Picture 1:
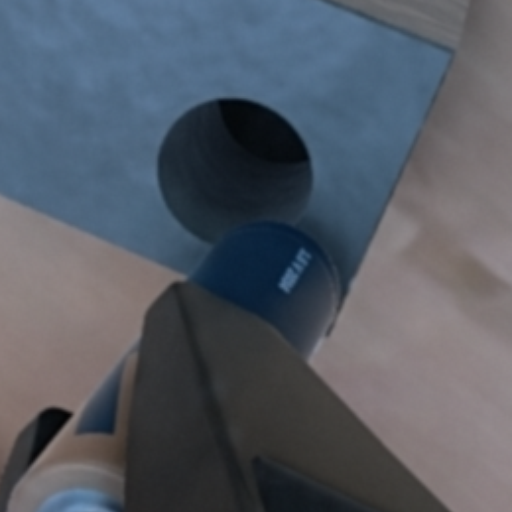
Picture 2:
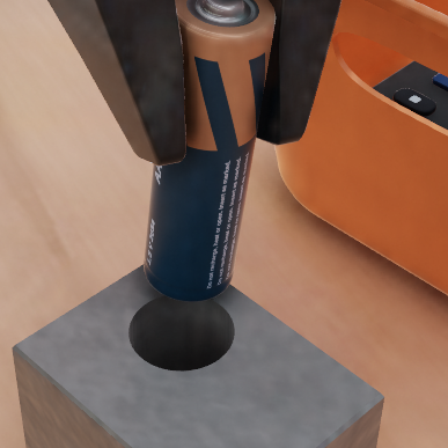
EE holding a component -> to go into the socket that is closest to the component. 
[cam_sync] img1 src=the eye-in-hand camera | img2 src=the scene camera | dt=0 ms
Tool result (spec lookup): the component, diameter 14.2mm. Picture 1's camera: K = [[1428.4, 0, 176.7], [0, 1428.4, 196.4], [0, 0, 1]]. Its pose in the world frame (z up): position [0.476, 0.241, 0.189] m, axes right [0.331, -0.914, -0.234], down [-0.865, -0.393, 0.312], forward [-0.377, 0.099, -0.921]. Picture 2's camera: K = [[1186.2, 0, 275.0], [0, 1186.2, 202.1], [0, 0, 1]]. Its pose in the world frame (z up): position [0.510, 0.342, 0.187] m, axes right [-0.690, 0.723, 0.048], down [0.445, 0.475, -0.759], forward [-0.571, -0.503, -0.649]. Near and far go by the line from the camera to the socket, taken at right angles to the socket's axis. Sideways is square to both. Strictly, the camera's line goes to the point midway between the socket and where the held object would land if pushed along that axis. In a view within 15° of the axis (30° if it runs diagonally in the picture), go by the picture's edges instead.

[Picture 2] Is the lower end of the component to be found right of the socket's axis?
Yes
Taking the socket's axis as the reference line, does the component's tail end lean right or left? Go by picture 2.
Right
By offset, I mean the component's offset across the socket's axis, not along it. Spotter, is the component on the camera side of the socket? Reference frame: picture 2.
No
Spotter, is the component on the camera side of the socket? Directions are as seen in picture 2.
No
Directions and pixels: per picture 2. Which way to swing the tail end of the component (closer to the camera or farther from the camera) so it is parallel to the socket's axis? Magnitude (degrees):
Farther, 1°
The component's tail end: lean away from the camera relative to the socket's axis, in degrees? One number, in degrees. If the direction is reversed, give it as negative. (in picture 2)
-1
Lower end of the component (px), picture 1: x=272, y=283
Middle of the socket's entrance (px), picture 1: x=234, y=175
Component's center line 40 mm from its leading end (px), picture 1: x=136, y=484
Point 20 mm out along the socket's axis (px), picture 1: x=189, y=242
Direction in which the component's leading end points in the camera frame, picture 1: [0.32, -0.33, 0.89]
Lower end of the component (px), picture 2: x=188, y=271
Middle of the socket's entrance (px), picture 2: x=181, y=330
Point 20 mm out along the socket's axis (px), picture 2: x=181, y=232
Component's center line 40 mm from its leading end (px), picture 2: x=215, y=62
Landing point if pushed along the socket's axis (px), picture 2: x=188, y=277
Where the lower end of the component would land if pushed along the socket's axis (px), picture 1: x=274, y=278
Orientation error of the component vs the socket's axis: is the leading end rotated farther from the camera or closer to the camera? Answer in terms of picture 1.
Closer
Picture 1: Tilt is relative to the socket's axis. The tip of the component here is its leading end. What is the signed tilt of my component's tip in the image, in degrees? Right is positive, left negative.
4°
